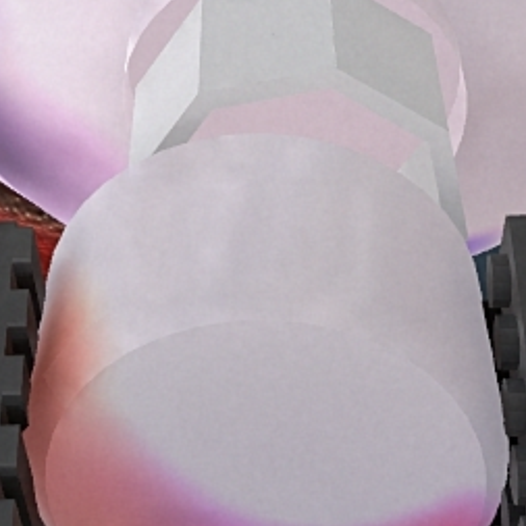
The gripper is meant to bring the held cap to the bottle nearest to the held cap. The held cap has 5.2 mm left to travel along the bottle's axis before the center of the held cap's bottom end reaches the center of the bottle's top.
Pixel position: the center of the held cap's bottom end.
(264, 310)
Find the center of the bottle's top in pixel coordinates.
(300, 214)
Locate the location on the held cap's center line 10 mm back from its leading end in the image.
(267, 416)
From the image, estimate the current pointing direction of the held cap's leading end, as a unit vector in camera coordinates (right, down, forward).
[-0.03, -0.49, 0.87]
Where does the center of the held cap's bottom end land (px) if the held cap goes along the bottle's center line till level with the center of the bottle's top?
(263, 259)
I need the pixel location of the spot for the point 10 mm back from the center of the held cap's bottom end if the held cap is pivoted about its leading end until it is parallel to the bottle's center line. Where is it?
(266, 420)
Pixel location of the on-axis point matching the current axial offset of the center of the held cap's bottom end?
(302, 263)
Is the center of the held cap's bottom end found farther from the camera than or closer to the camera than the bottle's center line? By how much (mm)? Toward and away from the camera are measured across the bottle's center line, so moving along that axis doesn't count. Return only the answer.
3.7 mm farther
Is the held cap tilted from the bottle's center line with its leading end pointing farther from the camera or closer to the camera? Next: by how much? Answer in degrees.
2° farther
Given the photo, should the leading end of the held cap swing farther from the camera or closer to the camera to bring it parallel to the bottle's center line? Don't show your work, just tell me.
closer
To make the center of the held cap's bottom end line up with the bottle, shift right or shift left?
right
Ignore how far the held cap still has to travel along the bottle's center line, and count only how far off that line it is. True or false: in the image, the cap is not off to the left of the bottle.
False
